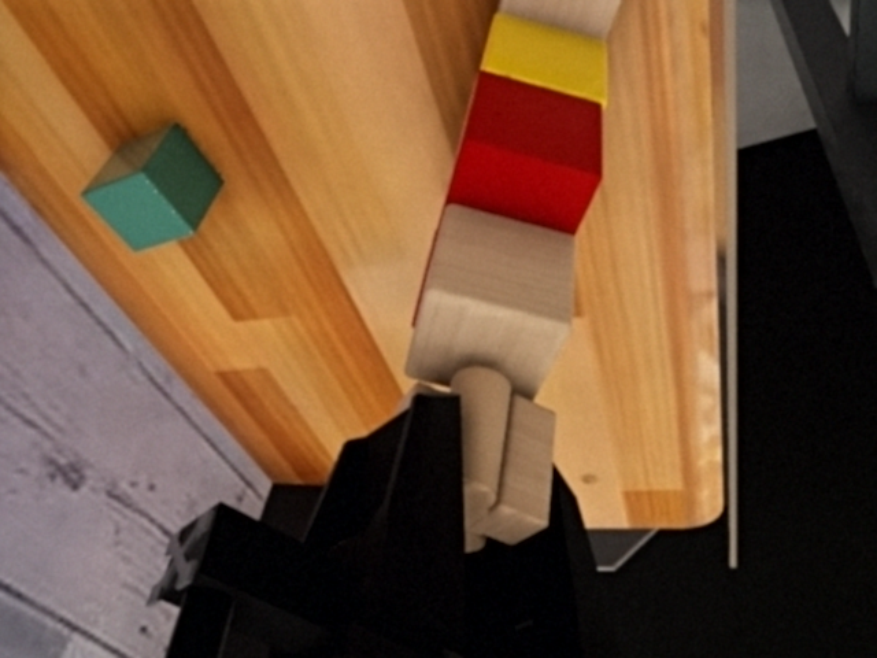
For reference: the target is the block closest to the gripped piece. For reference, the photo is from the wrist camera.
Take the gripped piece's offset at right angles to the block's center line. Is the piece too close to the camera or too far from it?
Too far
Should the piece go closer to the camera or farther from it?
Closer
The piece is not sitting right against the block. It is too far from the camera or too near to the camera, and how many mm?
Too far from the camera, by 13 mm.
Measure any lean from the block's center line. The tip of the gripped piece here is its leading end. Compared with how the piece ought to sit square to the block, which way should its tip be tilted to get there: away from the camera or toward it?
Away from the camera
